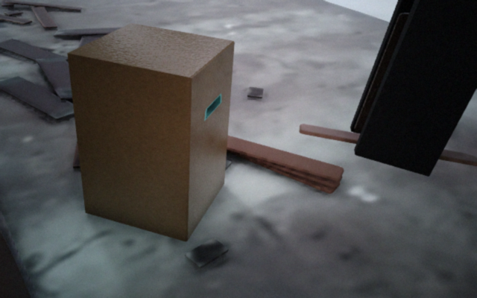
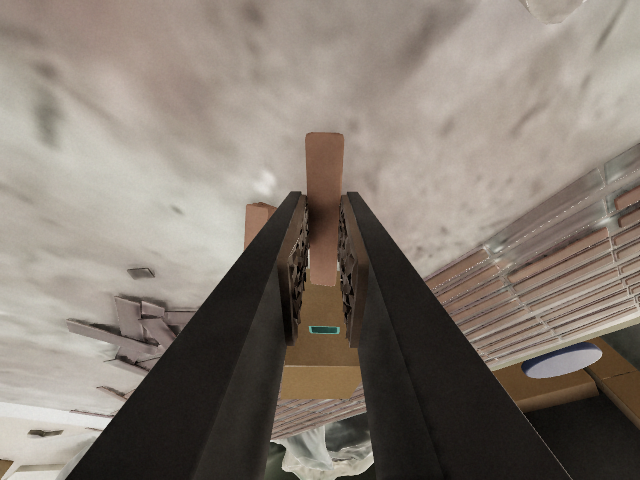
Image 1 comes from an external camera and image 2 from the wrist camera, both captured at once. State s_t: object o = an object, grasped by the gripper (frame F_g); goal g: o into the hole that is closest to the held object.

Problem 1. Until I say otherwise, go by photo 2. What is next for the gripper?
Tilt the object's back end 9° right, pivoting on its leading end. Roll it 13° counterclockwise, as seen from its back end. Move the object 0.0068 m right and 0.0023 m closer to the camera. Then slide it straight in.
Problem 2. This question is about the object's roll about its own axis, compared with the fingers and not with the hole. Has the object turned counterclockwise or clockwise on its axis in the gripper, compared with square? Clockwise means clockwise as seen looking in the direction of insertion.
Clockwise
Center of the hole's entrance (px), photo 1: (213, 106)
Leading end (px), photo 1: (299, 127)
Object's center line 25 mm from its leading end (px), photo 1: (367, 140)
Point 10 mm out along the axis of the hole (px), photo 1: (239, 111)
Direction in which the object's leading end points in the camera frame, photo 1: [-0.98, -0.19, 0.08]
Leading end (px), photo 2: (322, 285)
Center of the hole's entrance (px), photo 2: (324, 329)
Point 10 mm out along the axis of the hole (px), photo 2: (327, 319)
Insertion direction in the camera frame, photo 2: [-0.15, 0.80, 0.58]
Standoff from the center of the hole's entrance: 0.0317 m
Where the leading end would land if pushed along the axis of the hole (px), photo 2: (313, 322)
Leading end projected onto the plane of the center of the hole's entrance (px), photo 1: (218, 110)
